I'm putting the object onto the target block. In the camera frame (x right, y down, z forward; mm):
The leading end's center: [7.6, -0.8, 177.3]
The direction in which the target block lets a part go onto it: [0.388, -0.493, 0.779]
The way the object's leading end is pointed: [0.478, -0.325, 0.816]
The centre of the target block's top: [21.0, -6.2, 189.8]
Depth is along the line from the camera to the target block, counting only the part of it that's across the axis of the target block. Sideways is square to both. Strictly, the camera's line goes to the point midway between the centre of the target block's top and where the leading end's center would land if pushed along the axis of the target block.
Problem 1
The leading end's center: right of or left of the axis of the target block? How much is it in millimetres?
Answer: Left, 7.2 mm
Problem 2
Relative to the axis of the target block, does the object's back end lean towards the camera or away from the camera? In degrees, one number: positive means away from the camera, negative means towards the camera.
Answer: -6
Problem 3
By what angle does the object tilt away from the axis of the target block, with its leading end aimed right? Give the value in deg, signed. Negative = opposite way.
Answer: 10
